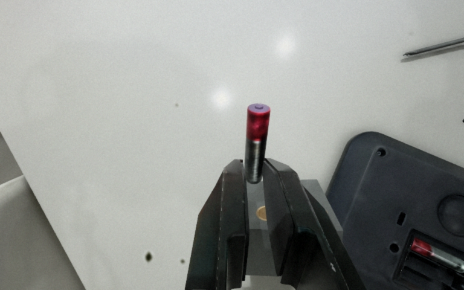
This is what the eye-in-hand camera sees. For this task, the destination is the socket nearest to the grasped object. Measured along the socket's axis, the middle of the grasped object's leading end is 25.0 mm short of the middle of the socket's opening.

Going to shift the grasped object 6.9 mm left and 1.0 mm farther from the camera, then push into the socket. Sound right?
Not yet. That move goes the wrong way. Tilt the grasped object's rear end 7.9° left and 15.4° farther from the camera, pivoting on its leading end. Move the grasped object 6.9 mm right and 1.0 mm farther from the camera. Then slide it straight in.

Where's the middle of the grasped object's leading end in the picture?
(252, 178)

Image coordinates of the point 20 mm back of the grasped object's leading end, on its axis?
(255, 150)

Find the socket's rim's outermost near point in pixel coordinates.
(268, 219)

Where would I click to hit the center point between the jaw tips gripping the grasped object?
(254, 162)

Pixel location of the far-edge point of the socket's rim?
(266, 206)

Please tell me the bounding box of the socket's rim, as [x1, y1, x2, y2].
[258, 206, 277, 219]

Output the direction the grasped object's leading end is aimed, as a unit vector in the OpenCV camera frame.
[0.00, 0.81, 0.58]

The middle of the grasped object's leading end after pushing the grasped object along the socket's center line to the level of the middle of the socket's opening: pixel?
(256, 214)

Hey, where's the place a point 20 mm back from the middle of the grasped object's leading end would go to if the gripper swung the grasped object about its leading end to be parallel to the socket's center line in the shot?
(249, 145)

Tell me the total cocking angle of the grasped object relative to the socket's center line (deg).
17.2
